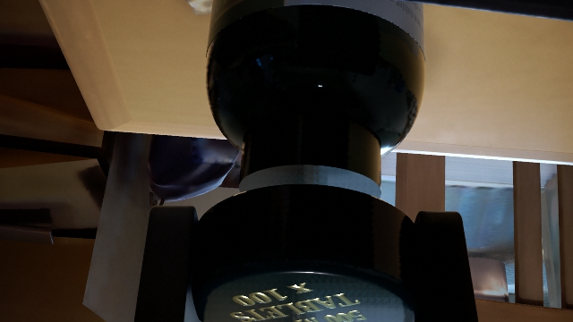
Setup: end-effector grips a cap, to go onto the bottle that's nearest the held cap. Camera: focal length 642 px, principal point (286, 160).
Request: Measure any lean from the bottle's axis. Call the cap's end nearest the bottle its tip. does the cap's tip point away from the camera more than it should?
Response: yes

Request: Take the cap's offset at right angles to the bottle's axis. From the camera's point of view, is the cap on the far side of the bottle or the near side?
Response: The near side

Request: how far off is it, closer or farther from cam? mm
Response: closer, 17.2 mm

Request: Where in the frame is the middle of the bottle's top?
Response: (309, 192)

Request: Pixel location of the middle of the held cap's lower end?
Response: (306, 240)

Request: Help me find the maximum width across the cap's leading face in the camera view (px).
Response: 223 px

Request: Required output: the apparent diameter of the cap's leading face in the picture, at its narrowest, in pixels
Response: 102 px

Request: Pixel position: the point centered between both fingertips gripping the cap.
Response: (304, 228)

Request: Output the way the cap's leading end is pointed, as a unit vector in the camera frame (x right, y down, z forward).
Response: [0.05, -0.83, 0.55]

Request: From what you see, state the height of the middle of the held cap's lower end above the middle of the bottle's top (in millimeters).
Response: 15.6 mm

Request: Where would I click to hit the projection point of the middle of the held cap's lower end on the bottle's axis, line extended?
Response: (307, 264)

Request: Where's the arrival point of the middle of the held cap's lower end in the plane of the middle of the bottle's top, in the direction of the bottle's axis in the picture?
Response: (309, 160)

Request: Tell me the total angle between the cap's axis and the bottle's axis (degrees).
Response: 10 degrees
